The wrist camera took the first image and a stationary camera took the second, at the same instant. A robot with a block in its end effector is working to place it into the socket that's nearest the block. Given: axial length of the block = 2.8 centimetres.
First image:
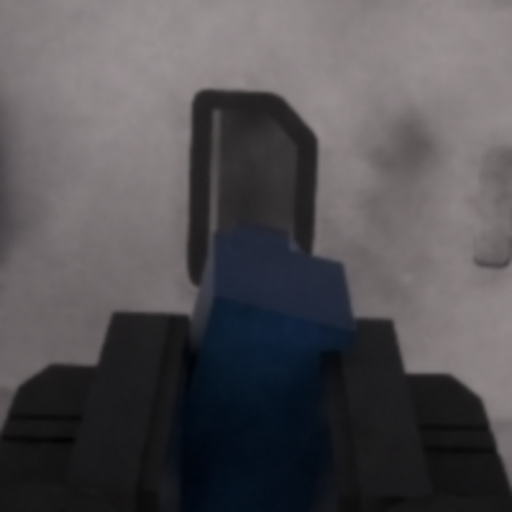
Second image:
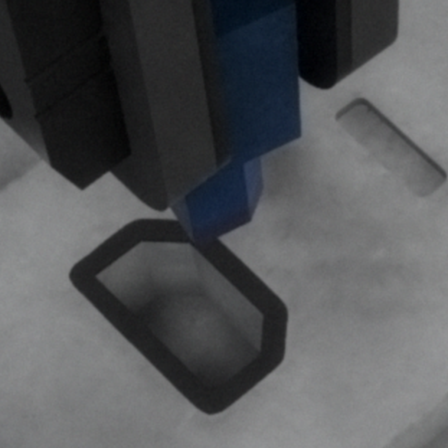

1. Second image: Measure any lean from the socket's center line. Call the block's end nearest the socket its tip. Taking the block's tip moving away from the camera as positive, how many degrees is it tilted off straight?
-2°
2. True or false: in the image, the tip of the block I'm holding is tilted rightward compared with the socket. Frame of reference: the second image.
False
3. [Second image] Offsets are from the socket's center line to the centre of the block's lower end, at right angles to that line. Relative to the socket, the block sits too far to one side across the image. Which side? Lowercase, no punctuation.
right
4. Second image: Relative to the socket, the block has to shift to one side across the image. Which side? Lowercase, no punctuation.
left
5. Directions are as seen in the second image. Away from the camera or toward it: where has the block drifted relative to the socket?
Toward it
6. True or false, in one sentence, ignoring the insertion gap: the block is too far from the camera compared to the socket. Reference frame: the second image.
False, it is not too far from the camera.
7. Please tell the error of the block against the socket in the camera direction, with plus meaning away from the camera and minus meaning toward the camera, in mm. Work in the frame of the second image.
-2.1 mm
